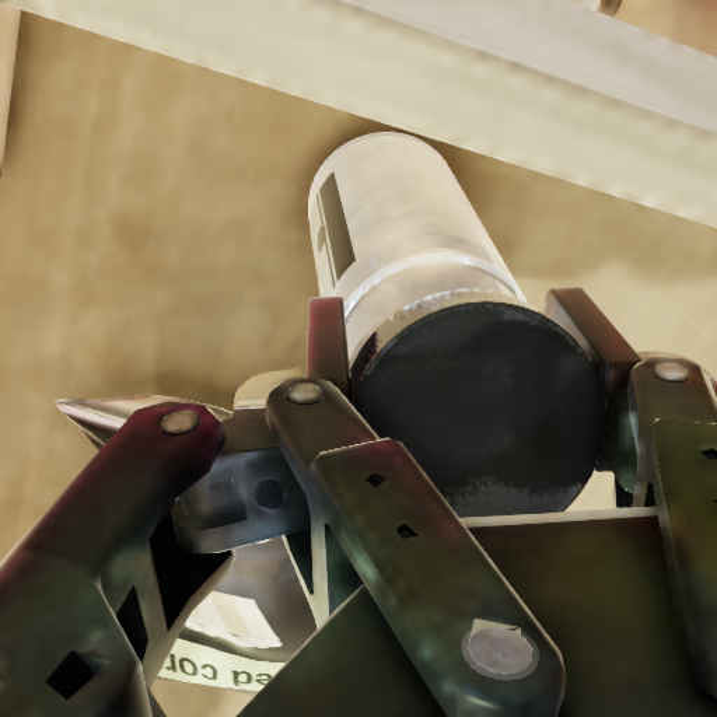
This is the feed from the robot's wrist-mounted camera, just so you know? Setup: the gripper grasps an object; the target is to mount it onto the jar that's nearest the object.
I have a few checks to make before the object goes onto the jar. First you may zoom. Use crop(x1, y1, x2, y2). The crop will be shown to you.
crop(220, 150, 600, 530)
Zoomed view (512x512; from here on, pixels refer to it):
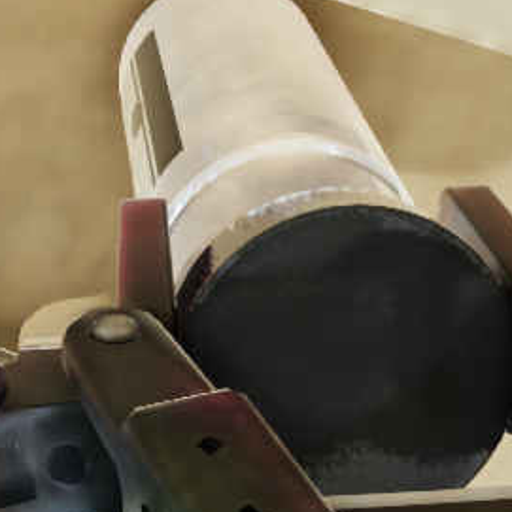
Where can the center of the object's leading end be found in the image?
[328, 349]
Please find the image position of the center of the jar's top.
[303, 313]
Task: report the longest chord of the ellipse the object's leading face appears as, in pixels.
330
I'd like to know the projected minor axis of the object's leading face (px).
305
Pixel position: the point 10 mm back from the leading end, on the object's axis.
[345, 374]
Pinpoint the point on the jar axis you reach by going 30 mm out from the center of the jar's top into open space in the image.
[350, 456]
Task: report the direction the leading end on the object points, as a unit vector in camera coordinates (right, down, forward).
[-0.09, -0.26, 0.96]
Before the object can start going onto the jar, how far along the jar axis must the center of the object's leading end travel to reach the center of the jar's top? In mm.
10.1 mm
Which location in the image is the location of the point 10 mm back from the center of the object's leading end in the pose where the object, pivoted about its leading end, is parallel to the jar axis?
[345, 396]
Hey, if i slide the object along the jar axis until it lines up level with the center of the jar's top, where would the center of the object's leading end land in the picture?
[313, 307]
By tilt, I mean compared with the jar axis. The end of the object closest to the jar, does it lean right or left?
It leans left.
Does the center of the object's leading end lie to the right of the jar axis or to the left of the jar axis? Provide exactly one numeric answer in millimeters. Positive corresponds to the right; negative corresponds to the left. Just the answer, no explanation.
+1.7
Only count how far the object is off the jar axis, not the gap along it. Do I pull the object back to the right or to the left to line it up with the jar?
left
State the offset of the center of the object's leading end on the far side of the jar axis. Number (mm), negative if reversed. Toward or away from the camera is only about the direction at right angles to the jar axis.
-0.6
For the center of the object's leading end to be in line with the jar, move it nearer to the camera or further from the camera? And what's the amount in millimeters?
0.6 mm further
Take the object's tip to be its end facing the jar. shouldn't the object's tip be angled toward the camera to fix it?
yes
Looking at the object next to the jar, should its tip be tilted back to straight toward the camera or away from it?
Its tip should be tilted back toward the camera.
